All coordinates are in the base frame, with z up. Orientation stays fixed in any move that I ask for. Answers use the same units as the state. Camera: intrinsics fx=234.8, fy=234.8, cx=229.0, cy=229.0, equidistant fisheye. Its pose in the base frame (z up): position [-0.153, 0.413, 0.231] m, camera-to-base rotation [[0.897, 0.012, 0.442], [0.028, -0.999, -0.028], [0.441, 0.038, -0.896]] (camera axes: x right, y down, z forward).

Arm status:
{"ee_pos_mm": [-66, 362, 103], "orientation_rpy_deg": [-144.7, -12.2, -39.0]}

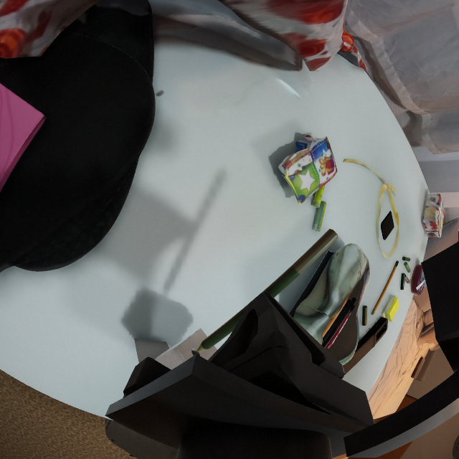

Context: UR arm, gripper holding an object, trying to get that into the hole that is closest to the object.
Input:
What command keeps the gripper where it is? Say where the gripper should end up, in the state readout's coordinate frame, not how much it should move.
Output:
[-66, 362, 103]
